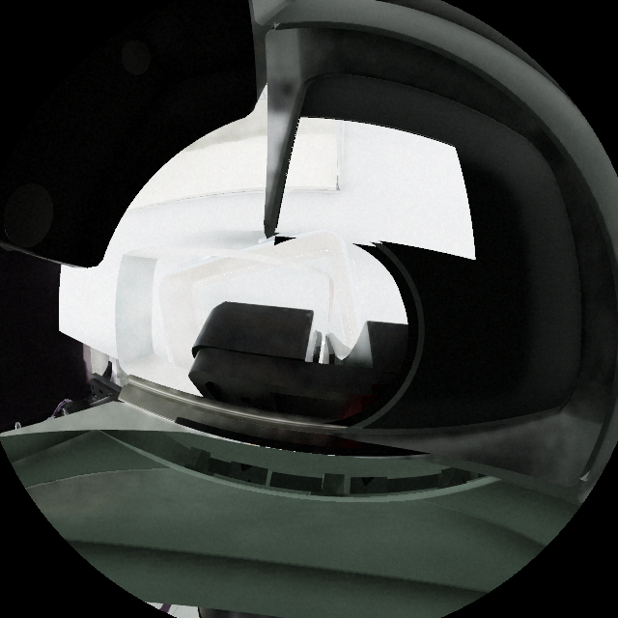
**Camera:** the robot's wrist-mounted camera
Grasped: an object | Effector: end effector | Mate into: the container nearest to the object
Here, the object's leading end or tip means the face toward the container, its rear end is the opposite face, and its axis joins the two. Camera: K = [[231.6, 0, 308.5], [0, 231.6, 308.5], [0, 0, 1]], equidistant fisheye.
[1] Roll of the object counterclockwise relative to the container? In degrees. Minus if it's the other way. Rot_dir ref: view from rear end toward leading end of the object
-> -19
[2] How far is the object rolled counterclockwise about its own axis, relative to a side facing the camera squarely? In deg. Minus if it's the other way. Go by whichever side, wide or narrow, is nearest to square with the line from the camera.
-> -24
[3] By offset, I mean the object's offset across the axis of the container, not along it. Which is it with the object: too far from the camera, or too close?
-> Too far from the camera, 18.1 mm.
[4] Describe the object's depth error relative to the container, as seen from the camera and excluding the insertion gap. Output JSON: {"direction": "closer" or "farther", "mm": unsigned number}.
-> {"direction": "farther", "mm": 18.1}
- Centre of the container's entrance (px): (244, 318)
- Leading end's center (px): (223, 322)
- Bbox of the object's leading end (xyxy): [152, 252, 337, 402]
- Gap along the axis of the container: 5.6 mm
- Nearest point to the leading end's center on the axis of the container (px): (242, 319)
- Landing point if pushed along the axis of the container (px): (226, 321)
